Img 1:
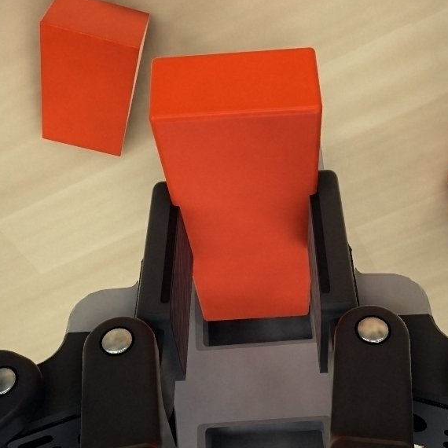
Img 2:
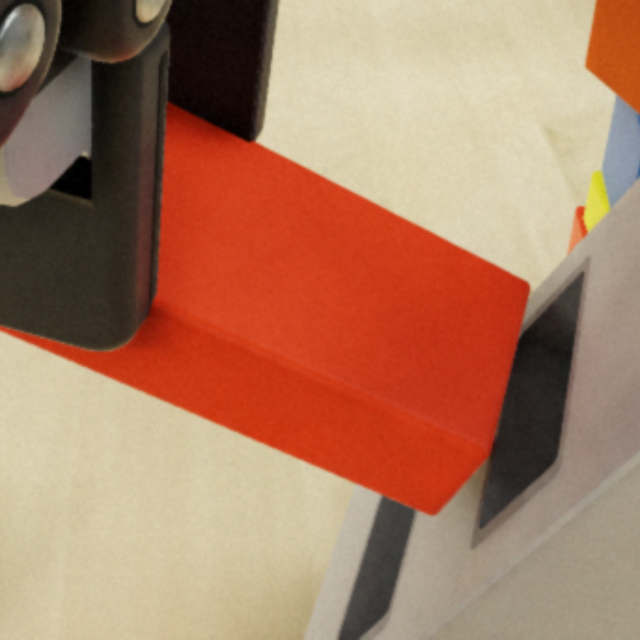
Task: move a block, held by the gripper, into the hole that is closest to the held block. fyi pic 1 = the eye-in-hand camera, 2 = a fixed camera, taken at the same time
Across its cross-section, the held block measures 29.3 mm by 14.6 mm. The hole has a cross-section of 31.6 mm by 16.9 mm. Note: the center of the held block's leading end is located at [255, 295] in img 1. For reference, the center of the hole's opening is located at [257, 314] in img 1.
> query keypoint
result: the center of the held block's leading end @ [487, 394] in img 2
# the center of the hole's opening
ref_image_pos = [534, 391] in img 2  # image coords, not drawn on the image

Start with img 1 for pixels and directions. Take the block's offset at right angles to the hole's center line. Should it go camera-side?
Yes.
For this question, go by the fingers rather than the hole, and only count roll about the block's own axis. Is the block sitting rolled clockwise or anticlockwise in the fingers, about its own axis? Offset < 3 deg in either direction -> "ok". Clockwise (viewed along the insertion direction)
ok
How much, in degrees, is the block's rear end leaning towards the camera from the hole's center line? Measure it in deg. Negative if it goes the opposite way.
-3
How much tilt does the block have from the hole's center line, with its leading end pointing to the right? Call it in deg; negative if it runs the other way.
-2
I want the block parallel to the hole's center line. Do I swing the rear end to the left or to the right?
Left
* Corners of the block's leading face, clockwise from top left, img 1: [203, 275], [304, 269], [308, 316], [204, 322]
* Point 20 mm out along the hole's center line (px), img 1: [252, 288]
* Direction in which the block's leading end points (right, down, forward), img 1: [0.05, 0.51, 0.86]
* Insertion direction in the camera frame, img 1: [0.07, 0.45, 0.89]
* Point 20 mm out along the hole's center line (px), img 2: [392, 317]
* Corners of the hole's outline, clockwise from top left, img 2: [585, 268], [557, 461], [477, 533], [517, 338]
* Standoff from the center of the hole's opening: 4.3 mm
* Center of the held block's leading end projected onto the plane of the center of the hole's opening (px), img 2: [517, 409]
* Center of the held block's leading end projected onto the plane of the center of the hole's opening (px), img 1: [256, 300]
